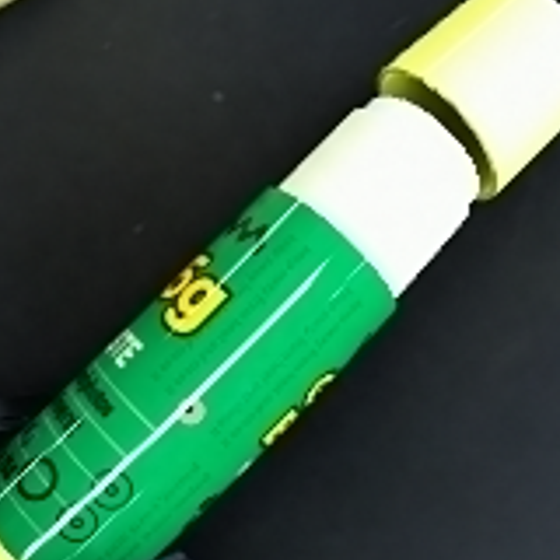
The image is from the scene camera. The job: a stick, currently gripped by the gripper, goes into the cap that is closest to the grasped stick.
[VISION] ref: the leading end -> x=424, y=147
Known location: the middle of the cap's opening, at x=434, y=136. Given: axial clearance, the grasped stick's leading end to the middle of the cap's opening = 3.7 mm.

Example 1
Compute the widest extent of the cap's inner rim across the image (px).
154 px
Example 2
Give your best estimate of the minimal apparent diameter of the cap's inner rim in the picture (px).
60 px
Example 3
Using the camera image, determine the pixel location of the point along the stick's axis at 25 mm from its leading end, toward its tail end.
x=330, y=249
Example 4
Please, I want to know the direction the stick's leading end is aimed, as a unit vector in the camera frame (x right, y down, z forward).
[0.69, -0.68, 0.24]
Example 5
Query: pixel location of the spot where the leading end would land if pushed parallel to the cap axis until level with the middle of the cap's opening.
x=438, y=134
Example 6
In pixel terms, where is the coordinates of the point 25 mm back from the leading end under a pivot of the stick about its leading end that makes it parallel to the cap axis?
x=319, y=239
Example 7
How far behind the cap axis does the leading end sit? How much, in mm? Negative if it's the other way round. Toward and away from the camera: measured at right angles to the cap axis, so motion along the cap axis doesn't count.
-2
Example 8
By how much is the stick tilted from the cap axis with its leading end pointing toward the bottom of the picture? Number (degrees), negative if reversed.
-6
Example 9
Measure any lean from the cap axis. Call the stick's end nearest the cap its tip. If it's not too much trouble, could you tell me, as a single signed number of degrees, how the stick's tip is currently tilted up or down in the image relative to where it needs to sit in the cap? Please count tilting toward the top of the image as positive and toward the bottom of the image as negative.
+6°
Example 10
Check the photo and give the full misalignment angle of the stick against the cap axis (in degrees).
6°
